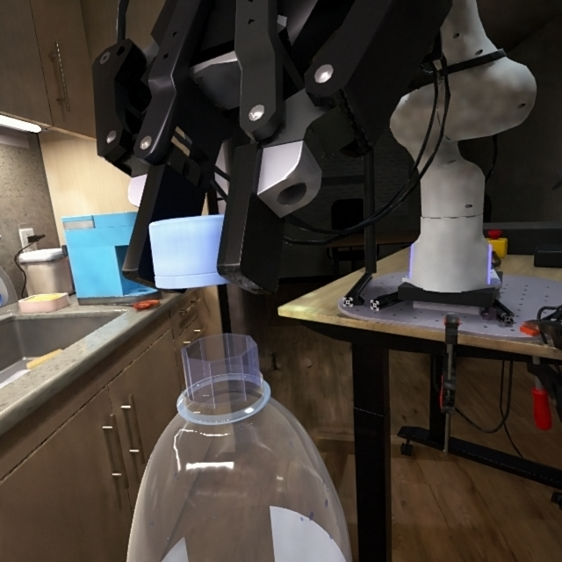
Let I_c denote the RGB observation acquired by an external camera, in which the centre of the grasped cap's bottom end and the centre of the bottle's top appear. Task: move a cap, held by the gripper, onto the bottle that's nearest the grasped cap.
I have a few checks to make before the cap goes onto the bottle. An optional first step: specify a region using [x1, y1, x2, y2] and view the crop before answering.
[130, 180, 360, 410]
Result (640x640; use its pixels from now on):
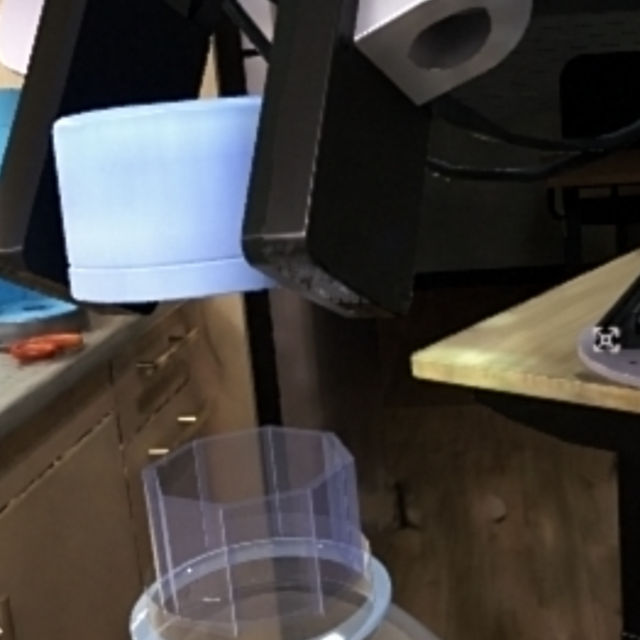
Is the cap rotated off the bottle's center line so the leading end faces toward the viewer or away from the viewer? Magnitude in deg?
5 degrees toward
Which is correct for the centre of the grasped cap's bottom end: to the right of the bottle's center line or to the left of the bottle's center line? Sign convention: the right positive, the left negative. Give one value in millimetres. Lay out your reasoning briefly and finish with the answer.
Leading end at [216, 279], bottle at [247, 463]
Gap along the axis ≈ 22.3 mm
Pushed straight on, it lands at [238, 469]
Its miss has a component of 9.1 px to the left
Scale that way ≈ 8.86 px/mm
Offset = 9.1 / 8.86 = 1.0 mm
Answer: -1.0
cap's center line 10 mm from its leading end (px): [205, 188]
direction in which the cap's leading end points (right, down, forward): [0.10, 0.99, 0.13]
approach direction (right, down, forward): [0.07, 0.97, 0.21]
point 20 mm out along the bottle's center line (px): [227, 295]
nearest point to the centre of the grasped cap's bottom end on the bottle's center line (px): [225, 276]
